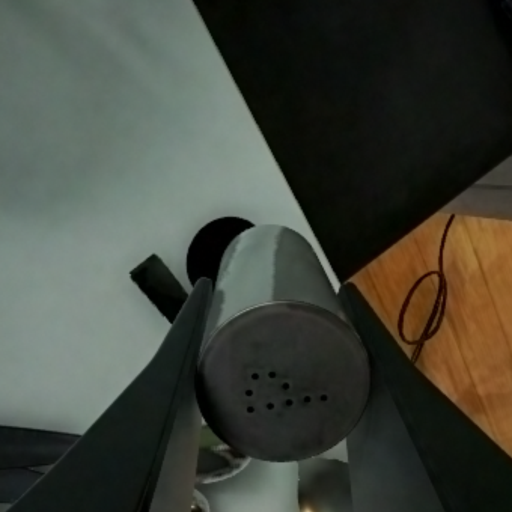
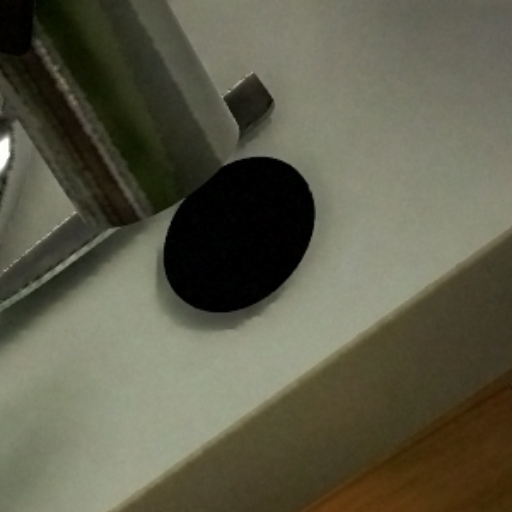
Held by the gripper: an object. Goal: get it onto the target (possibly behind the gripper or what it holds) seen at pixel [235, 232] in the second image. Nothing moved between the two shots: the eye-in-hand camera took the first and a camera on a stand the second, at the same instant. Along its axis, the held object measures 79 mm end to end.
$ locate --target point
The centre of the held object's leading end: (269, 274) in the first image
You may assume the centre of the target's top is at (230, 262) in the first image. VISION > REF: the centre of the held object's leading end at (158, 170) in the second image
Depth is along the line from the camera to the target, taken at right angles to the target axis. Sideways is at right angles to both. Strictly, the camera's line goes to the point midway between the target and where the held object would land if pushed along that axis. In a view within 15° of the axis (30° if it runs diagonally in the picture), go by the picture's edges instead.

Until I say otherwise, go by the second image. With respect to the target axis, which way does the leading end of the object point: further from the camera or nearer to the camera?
Nearer
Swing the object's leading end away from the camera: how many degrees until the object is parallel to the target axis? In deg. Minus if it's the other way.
20
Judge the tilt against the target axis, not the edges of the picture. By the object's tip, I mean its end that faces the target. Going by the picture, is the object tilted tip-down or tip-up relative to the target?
tip-down
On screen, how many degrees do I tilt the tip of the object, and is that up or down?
15°, up
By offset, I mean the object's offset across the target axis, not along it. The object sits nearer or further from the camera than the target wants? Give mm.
Nearer, 1.6 mm.
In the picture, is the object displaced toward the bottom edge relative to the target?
Yes
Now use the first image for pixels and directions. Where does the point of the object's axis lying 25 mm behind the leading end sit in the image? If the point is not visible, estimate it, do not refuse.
(272, 297)
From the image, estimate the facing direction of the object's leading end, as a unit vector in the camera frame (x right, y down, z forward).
[-0.03, -0.28, 0.96]
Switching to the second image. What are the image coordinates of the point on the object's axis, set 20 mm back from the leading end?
(102, 77)
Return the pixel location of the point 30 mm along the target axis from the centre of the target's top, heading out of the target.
(151, 154)
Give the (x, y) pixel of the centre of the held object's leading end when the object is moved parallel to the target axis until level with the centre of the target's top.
(236, 241)
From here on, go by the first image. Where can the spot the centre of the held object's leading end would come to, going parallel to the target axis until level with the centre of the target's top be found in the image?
(235, 260)
